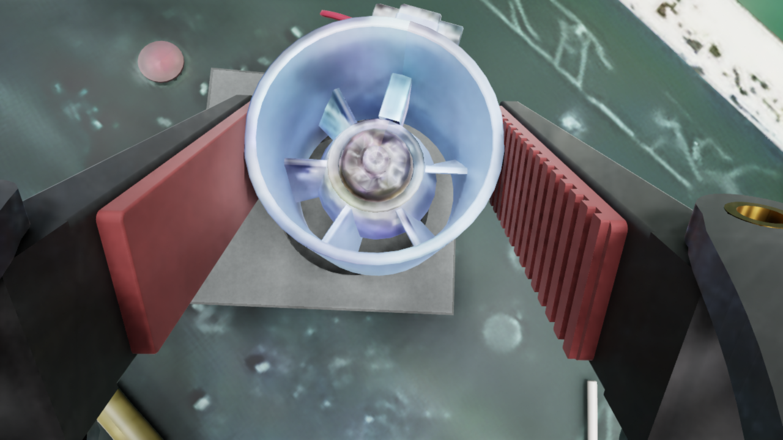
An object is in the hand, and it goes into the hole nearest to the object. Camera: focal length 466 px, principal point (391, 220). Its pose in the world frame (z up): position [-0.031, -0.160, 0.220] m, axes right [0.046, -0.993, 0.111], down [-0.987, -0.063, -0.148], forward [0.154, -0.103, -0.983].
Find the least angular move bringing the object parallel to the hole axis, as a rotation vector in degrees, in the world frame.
[5, -1, 0]

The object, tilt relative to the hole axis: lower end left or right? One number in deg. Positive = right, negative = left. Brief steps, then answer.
Lower end at (376, 191)
50 mm back along its center line: (375, 141)
If it were straight, that would be at (394, 146)
The difference has a component of 19.3 px left
At about 4.37 px/mm, that's 19.3 / 4.37 = 4.4 mm
Its rear end leans asin(4.4 / 50) = 5° that way, so its lower end points right
So: 5

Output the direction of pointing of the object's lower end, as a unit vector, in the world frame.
[-0.01, -0.09, -1.00]

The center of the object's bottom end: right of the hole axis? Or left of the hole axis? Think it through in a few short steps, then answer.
Lower end at (376, 191), hole at (354, 198)
Gap along the axis ≈ 29.6 mm
Pushed straight in, it lands at (370, 207)
Its miss has a component of 16.9 px right
Scale that way ≈ 2.53 px/mm
Offset = 16.9 / 2.53 = 6.7 mm
So: right

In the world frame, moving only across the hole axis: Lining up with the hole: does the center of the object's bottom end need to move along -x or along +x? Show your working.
Move right ≈ -6.7 mm, along [0.05, -1.00, 0.00]
Move down in the image ≈ -3.4 mm, along [-1.00, -0.05, 0.00]
x: -6.7 × 0.05 + -3.4 × -1.0 = 3.1 mm
So: +x

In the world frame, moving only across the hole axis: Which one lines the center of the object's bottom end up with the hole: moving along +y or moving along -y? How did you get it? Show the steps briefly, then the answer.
Move right ≈ -6.7 mm, along [0.05, -1.00, 0.00]
Move down in the image ≈ -3.4 mm, along [-1.00, -0.05, 0.00]
y: -6.7 × -1.0 + -3.4 × -0.05 = 6.9 mm
So: +y

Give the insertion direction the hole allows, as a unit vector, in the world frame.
[0.00, 0.00, -1.00]

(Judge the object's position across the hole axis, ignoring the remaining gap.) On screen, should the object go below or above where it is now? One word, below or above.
above

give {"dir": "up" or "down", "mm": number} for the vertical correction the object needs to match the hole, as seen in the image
{"dir": "up", "mm": 3.4}
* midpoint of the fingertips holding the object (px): (376, 141)
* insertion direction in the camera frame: [-0.11, 0.15, 0.98]
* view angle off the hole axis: 11°
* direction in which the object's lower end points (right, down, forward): [-0.02, 0.17, 0.99]
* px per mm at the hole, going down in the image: 2.5
